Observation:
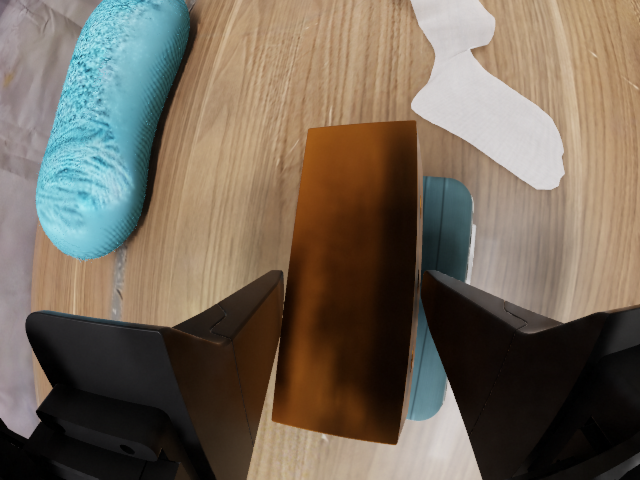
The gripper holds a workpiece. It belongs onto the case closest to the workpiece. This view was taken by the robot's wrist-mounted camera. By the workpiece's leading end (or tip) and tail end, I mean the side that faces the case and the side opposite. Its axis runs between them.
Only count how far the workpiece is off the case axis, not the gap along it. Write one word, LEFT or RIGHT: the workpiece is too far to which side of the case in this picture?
RIGHT
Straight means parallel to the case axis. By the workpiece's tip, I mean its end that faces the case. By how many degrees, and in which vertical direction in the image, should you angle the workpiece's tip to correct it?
9.8° up
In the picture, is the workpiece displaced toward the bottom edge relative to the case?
No
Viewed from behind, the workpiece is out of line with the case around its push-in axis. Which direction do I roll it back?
Clockwise
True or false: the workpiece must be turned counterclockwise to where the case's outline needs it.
False
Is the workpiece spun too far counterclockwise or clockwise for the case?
Counterclockwise
